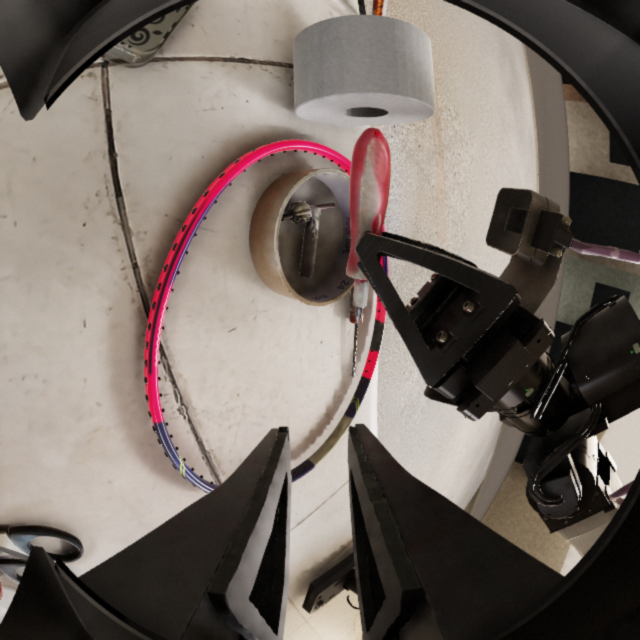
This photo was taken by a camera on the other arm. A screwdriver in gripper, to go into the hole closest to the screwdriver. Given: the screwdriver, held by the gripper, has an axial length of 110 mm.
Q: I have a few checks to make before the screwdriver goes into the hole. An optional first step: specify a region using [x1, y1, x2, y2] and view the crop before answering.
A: [280, 40, 490, 250]
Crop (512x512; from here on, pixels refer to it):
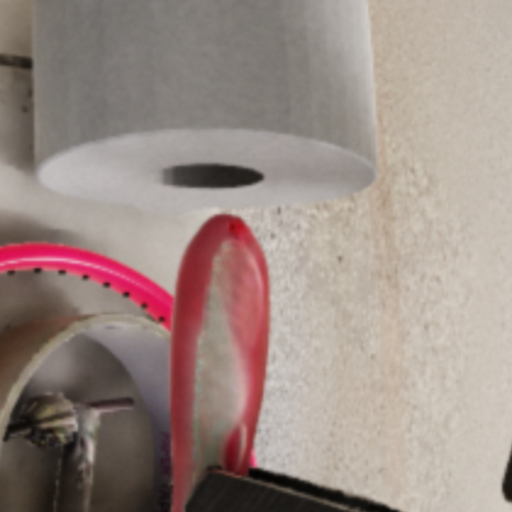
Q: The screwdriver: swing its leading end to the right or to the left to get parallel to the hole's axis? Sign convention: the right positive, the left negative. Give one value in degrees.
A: -4
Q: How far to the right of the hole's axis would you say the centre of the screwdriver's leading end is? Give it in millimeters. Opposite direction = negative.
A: 4.0
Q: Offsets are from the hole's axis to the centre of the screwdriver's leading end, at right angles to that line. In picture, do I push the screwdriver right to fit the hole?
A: No
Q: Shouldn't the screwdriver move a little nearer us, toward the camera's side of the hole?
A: No
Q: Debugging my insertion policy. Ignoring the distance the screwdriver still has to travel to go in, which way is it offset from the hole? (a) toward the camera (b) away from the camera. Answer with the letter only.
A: a
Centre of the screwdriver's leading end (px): (226, 215)
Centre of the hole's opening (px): (207, 177)
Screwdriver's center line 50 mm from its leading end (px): (212, 445)
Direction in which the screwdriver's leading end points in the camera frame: [0.05, -0.92, -0.39]
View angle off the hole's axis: 77°
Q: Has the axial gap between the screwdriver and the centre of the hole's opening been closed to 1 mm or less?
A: No
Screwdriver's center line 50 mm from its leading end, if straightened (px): (228, 446)
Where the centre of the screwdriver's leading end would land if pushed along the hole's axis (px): (225, 160)
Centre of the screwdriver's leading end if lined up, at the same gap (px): (208, 227)
